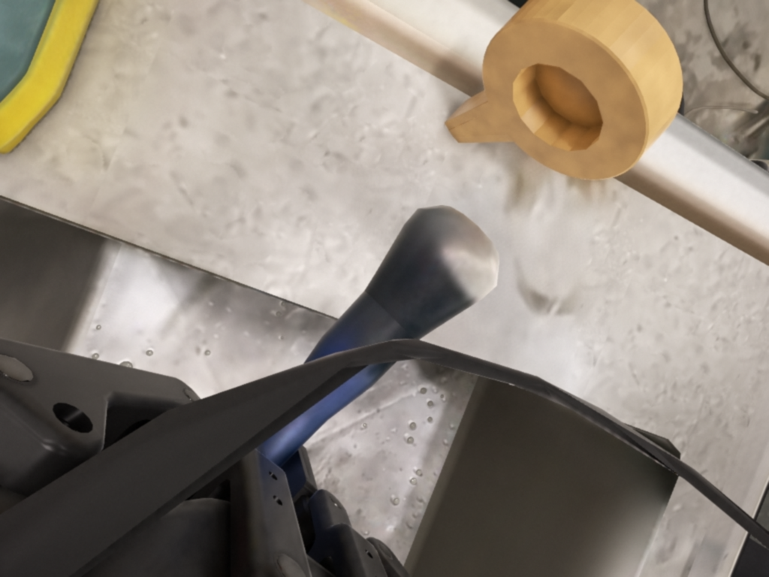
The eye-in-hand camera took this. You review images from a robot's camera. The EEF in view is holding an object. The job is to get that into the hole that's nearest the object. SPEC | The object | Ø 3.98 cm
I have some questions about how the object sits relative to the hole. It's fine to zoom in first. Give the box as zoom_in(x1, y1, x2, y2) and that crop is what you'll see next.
zoom_in(230, 0, 700, 470)
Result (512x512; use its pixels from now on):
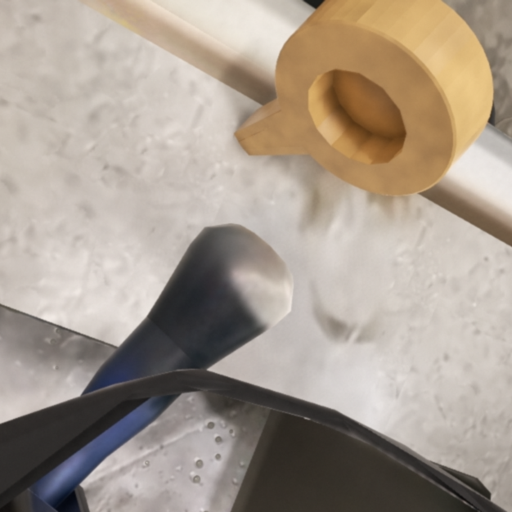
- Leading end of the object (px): (260, 255)
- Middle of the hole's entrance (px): (353, 120)
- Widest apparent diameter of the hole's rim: 112 px
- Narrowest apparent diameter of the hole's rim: 76 px
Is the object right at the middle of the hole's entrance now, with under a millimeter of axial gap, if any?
No
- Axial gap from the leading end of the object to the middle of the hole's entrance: 63 mm
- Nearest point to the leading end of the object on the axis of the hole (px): (238, 244)
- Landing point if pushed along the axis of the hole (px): (379, 126)
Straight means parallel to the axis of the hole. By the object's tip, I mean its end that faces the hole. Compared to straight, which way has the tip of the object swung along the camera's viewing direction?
Toward the camera
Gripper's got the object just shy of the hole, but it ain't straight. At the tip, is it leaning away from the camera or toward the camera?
Toward
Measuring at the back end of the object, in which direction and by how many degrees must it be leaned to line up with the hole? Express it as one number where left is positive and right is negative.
-2°
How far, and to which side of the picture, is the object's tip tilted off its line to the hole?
2° to the right
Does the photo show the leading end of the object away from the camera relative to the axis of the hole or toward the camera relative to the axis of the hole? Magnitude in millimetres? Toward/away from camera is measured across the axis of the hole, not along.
Toward, 7 mm
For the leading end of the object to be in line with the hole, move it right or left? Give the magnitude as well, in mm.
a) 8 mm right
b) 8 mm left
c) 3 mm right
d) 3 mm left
b
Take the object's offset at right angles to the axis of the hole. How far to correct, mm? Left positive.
8 mm
